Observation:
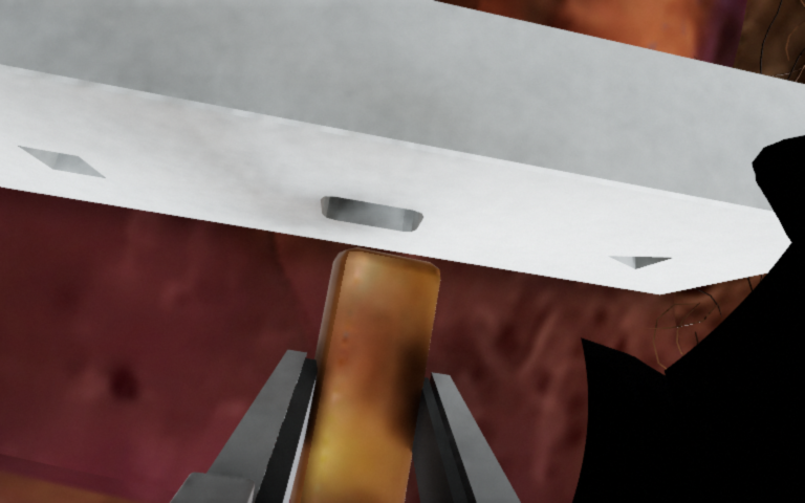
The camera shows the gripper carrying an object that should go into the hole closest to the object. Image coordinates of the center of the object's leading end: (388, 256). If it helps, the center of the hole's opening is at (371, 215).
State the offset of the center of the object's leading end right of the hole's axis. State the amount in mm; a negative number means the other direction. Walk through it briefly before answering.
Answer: Leading end at (388, 256), hole at (371, 215)
Gap along the axis ≈ 10.6 mm
Pushed straight in, it lands at (395, 210)
Its miss has a component of 22.9 px right
Scale that way ≈ 4.41 px/mm
Offset = 22.9 / 4.41 = 5.2 mm
Answer: +5.2
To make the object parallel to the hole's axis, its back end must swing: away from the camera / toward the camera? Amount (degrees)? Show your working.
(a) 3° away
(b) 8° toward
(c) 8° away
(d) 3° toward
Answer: If it were straight, the object would be seen about 76° from end-on
It's seen about 84° from end-on
Its back end leans 84 - 76 = 8° away from the camera, so its leading end points toward the camera
Answer: b
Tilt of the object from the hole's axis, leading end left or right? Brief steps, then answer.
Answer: Leading end at (388, 256)
30 mm back along its center line: (363, 398)
If it were straight, that would be at (367, 402)
The difference has a component of 3.9 px left
At about 4.95 px/mm, that's 3.9 / 4.95 = 0.8 mm
Its back end leans asin(0.8 / 30) = 2° that way, so its leading end points right
Answer: right
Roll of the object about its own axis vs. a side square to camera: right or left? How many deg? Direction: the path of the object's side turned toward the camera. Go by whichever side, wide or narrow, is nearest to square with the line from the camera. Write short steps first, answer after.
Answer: Across its leading end, its midline runs from (342, 246) to (432, 265)
Square to the camera, that would run from (341, 247) to (435, 264)
So it's rolled about 15° right
Answer: 15° right
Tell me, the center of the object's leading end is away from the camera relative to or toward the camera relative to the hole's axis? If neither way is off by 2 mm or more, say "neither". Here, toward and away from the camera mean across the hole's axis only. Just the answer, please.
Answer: toward
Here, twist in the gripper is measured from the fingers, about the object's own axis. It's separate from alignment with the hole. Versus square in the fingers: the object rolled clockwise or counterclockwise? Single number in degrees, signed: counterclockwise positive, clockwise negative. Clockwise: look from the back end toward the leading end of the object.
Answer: -10
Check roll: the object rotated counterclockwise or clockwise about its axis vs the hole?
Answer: clockwise
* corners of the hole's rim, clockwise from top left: (319, 193), (426, 212), (414, 233), (322, 218)
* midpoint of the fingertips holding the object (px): (364, 394)
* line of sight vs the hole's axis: 71°
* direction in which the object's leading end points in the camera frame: [0.17, -0.98, 0.12]
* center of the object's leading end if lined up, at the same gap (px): (364, 259)
